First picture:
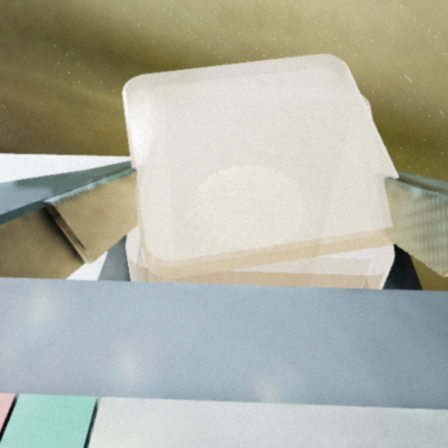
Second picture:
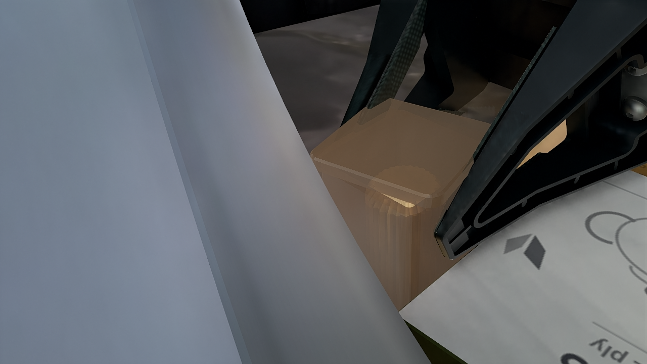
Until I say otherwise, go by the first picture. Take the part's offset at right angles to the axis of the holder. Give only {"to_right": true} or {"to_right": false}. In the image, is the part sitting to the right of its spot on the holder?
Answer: {"to_right": false}

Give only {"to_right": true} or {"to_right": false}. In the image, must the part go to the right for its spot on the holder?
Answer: {"to_right": true}

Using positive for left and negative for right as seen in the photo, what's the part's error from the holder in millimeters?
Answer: +0.7 mm

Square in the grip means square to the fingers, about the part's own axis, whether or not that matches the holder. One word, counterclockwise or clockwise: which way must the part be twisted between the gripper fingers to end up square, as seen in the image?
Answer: clockwise

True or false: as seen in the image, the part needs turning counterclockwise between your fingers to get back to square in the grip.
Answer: False

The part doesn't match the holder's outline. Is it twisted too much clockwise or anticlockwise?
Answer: anticlockwise

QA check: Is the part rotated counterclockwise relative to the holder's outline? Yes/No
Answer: Yes

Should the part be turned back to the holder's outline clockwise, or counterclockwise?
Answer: clockwise
